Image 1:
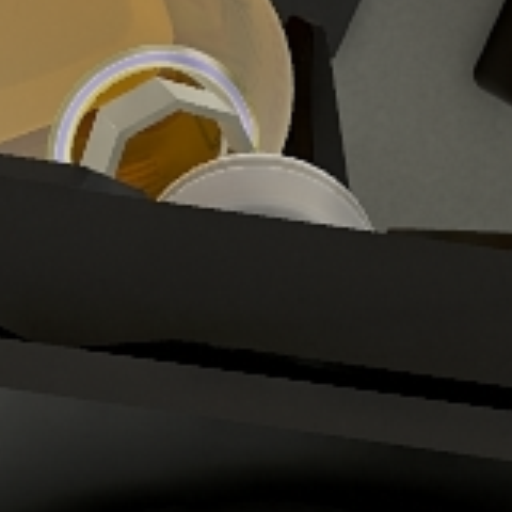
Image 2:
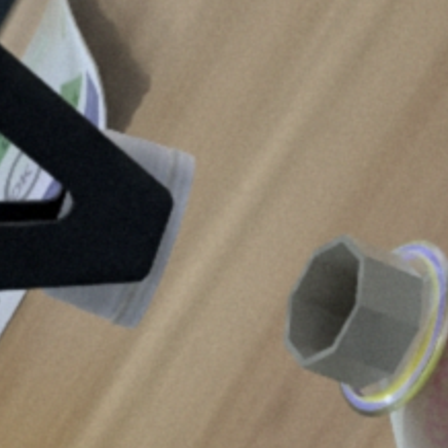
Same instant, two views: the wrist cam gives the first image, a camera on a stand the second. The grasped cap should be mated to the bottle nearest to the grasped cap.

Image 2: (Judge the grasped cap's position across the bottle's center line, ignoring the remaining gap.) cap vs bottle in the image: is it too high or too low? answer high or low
low
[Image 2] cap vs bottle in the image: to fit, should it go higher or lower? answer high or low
high
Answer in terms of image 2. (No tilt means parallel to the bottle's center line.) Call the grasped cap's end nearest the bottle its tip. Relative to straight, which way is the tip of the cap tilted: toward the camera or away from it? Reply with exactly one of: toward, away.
toward
